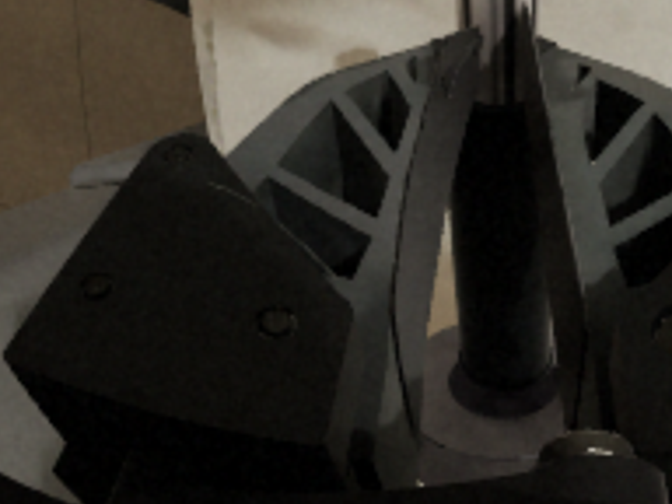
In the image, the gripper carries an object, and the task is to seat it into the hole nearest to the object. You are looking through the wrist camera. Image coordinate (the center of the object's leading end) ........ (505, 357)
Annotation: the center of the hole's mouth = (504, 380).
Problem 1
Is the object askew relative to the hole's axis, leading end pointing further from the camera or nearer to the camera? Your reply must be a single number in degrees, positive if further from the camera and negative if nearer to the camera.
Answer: 7
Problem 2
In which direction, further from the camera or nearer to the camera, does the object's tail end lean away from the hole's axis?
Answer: Nearer
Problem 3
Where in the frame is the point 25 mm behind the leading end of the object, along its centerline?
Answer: (504, 292)
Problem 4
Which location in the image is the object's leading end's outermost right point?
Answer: (553, 355)
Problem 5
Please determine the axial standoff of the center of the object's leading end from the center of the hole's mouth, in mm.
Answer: 8.0
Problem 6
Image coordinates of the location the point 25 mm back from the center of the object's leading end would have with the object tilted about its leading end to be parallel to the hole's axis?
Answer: (502, 284)
